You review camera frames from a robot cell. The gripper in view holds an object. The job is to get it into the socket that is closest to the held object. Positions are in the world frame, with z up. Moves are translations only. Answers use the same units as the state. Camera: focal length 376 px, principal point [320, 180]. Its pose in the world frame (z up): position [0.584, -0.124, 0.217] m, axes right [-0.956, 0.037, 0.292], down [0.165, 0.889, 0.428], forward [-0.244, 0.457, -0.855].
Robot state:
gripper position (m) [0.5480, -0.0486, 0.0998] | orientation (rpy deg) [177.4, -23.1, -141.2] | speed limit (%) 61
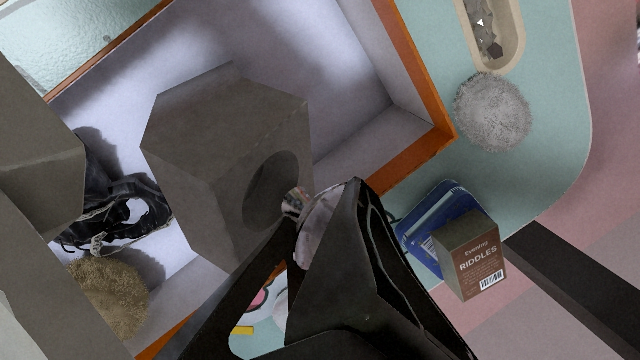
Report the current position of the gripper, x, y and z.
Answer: [0.5480, -0.0486, 0.0998]
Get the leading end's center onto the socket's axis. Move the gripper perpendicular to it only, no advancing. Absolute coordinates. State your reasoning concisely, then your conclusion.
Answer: Now at [0.5480, -0.0486, 0.0998]
Move by [0.0006, 0.0001, 0.0005]
x: 0.5480 + 0.0006 = 0.5486
y: -0.0486 + 0.0001 = -0.0485
z: 0.0998 + 0.0005 = 0.1003
Answer: [0.5486, -0.0485, 0.1003]
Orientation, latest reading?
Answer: [177.4, -23.1, -141.2]
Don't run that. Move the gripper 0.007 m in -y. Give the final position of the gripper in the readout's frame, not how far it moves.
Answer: [0.5480, -0.0556, 0.0998]
